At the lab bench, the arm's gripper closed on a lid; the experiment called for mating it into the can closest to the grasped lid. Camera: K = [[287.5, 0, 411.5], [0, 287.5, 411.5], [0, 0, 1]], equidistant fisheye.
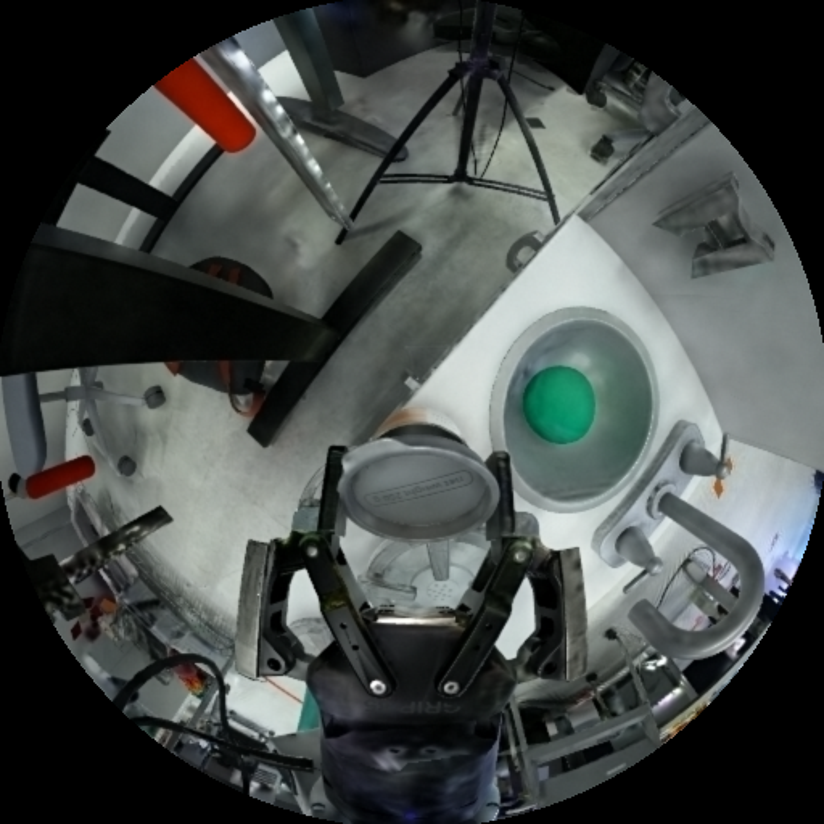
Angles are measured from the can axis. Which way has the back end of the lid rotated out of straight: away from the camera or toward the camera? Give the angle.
Away from the camera, 28°
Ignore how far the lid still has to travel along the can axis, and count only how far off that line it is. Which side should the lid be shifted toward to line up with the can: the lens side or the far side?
the far side
